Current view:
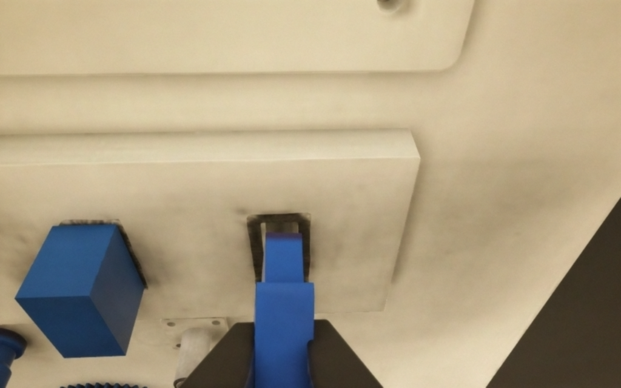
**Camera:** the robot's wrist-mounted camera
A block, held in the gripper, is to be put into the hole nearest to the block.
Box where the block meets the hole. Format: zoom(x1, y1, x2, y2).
zoom(180, 98, 470, 388)
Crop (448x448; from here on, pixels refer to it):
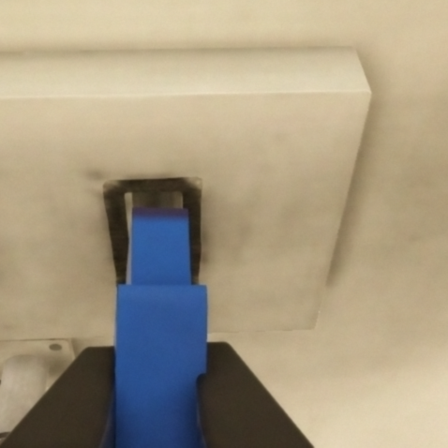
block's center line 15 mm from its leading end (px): x=155, y=364
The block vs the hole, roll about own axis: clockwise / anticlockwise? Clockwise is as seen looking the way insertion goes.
clockwise
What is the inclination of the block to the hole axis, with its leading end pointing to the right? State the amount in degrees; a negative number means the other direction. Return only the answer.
-0.6
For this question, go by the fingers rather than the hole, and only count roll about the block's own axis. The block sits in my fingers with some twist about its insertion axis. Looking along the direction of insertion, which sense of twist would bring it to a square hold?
Counterclockwise
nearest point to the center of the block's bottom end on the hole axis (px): x=155, y=265
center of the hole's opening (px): x=155, y=240
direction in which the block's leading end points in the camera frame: [-0.05, -0.83, 0.56]
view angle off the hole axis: 51.4°
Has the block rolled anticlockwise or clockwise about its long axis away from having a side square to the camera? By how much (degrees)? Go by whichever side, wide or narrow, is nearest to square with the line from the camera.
4.3° clockwise
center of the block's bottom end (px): x=154, y=243
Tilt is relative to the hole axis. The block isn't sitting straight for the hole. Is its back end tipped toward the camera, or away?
Away
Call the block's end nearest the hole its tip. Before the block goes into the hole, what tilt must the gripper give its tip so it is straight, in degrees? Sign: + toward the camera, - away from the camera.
-12.4°
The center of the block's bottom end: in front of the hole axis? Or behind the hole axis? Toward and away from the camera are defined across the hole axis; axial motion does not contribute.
in front
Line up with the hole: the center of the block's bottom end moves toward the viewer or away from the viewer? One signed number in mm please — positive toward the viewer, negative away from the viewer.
-4.7
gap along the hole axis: 4.2 mm
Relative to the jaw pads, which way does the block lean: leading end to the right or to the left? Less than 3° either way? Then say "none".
none
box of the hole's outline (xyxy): [122, 190, 183, 283]
